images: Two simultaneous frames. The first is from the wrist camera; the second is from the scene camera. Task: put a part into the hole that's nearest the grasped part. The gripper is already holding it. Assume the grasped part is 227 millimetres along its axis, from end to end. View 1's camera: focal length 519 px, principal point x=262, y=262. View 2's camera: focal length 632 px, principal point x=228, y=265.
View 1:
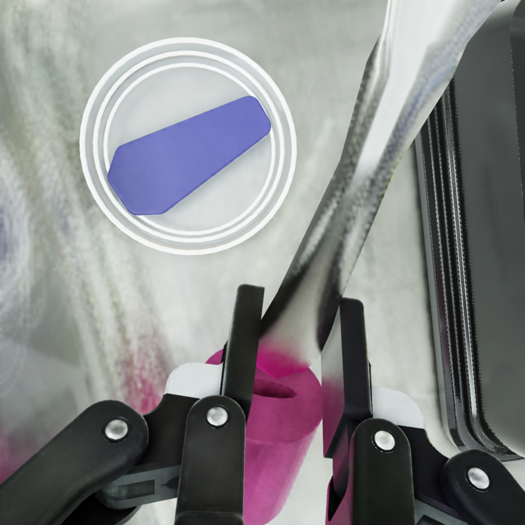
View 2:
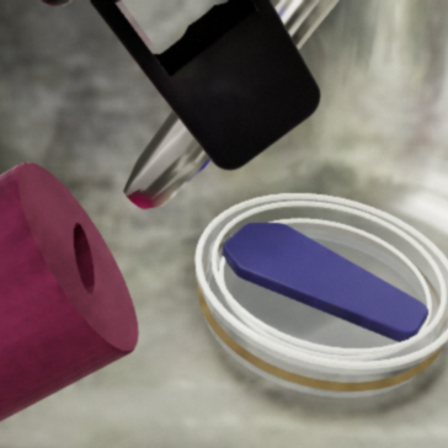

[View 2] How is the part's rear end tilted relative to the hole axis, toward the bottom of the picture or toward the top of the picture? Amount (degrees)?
Up, 19°
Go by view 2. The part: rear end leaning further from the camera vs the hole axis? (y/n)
No
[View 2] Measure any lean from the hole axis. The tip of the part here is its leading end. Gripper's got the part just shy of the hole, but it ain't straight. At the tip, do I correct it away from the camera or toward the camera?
Toward
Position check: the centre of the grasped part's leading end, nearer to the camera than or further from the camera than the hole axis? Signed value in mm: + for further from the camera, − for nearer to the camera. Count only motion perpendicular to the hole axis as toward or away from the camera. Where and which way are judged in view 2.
-4.5
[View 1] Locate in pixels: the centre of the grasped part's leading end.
x=276, y=369
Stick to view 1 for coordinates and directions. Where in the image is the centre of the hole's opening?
x=263, y=387
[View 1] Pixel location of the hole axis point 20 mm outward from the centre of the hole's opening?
x=276, y=346
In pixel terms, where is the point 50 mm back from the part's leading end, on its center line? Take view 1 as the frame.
x=313, y=288
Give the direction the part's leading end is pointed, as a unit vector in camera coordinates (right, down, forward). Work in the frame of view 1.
[-0.16, 0.56, 0.81]
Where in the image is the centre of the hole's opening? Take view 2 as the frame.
x=83, y=256
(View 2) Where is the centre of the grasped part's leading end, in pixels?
x=135, y=198
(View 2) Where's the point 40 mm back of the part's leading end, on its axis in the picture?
x=271, y=40
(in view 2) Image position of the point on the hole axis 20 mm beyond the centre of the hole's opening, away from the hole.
x=166, y=211
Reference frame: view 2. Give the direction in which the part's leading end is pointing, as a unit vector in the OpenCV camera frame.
[-0.66, 0.69, 0.29]
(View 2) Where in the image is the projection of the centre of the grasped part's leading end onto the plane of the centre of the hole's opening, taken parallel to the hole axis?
x=65, y=237
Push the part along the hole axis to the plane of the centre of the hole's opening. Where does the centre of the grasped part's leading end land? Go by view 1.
x=265, y=403
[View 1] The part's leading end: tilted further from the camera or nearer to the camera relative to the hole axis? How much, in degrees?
Further, 21°
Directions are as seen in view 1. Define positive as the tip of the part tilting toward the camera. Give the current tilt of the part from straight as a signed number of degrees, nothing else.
-21
